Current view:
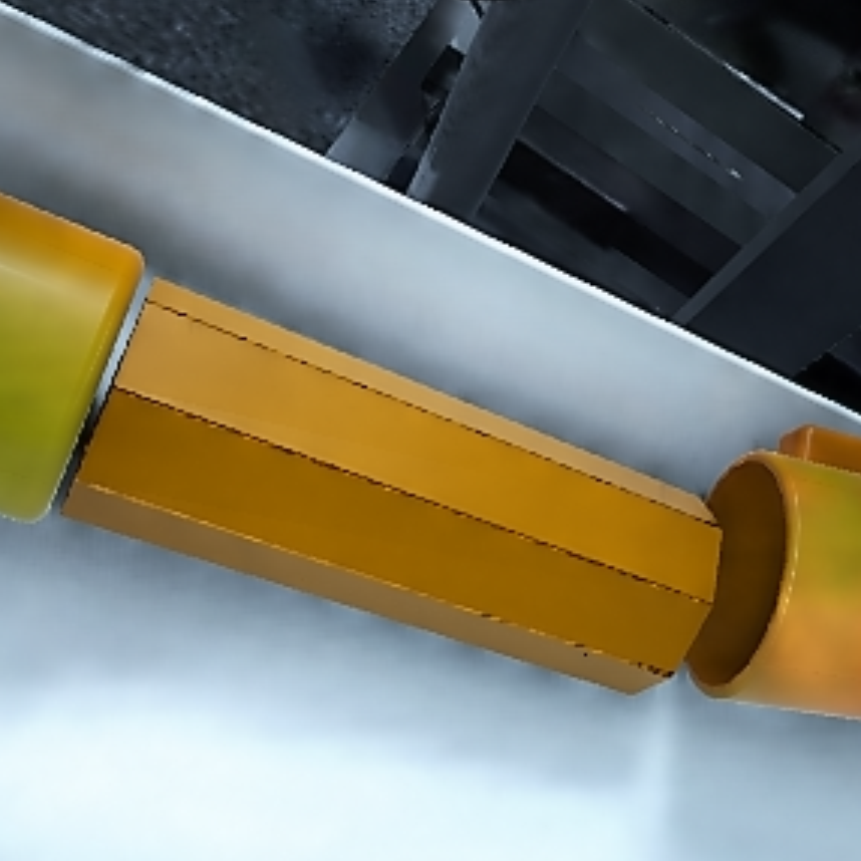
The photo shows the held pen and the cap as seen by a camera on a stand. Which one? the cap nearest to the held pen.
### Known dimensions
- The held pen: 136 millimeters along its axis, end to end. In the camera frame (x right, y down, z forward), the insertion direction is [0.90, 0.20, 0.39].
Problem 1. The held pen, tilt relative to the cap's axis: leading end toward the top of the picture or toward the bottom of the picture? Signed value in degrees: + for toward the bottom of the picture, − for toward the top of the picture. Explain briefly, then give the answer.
Leading end at (664, 594)
30 mm back along its center line: (209, 431)
If it were straight, that would be at (185, 502)
The difference has a component of 74.3 px toward the top of the picture
At about 17.73 px/mm, that's 74.3 / 17.73 = 4.2 mm
Its back end leans asin(4.2 / 30) = 8° that way, so its leading end points toward the bottom of the picture
Answer: 8

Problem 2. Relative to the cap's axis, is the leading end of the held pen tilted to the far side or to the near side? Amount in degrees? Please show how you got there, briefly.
If it were straight, the held pen would be seen about 68° from end-on
It's seen about 64° from end-on
Its back end leans 68 - 64 = 4° to the near side, so its leading end points to the far side
Answer: Far side, 4°

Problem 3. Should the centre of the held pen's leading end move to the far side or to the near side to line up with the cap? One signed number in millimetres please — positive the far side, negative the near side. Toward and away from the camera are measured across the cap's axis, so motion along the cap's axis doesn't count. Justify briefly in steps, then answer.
Leading end at (664, 594), cap at (729, 572)
Gap along the axis ≈ 2.7 mm
Pushed straight in, it lands at (701, 601)
Its miss has a component of 22.7 px to the far side
Scale that way ≈ 6.26 px/mm
Offset = 22.7 / 6.26 = 3.6 mm
Answer: -3.6
